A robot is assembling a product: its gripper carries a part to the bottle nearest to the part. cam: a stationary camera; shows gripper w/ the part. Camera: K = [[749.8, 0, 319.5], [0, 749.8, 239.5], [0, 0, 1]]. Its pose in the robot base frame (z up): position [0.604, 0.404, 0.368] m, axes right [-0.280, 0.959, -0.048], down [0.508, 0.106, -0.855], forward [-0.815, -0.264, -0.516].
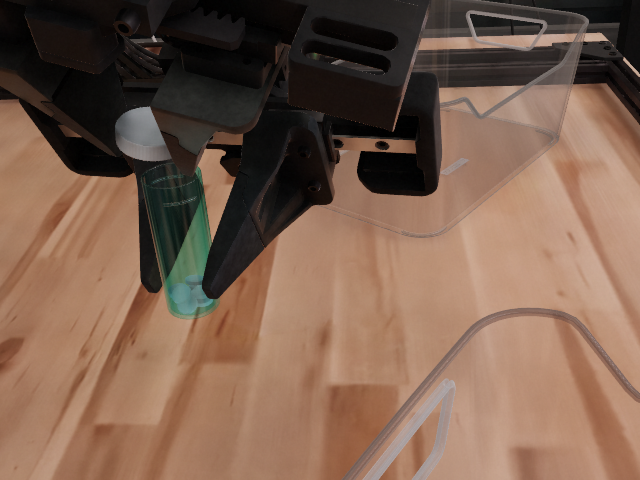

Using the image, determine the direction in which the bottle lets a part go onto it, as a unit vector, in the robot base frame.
[0.00, 0.00, -1.00]

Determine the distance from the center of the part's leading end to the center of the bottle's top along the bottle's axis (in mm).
14.1 mm

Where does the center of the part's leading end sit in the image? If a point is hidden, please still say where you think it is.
[152, 140]

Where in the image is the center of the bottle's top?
[170, 174]

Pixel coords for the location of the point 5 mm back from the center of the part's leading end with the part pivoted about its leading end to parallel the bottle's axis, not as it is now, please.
[150, 128]

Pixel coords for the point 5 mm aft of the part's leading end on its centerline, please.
[152, 129]

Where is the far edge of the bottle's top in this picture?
[168, 162]

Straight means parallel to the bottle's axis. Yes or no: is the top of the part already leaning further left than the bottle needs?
no

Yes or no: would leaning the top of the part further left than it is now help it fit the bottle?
yes

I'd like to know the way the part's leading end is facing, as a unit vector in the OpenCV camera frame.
[-0.13, 0.74, 0.65]

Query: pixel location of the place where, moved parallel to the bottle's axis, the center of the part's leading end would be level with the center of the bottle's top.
[158, 175]

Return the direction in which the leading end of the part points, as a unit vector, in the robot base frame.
[-0.12, -0.22, -0.97]

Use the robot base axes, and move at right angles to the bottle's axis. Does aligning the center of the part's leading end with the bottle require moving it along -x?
yes

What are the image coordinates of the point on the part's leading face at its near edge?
[155, 161]

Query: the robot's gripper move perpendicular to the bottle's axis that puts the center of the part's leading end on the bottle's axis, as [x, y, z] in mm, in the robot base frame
[-1.4, 4.3, 0.0]

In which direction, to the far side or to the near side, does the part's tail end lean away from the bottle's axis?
near side

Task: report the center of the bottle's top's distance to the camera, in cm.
28.9 cm

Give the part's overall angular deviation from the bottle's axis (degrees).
14°

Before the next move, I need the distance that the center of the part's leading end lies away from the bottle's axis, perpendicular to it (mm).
4.5 mm
